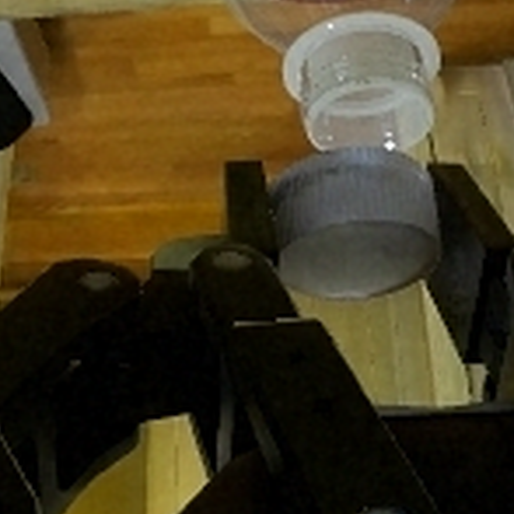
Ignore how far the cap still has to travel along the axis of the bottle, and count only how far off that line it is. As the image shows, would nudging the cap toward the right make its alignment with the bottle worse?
No

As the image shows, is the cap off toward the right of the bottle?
No

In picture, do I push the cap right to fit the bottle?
Yes

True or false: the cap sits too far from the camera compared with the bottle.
False

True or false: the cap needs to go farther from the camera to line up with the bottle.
True

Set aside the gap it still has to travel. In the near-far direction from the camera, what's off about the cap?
It's too near the camera.
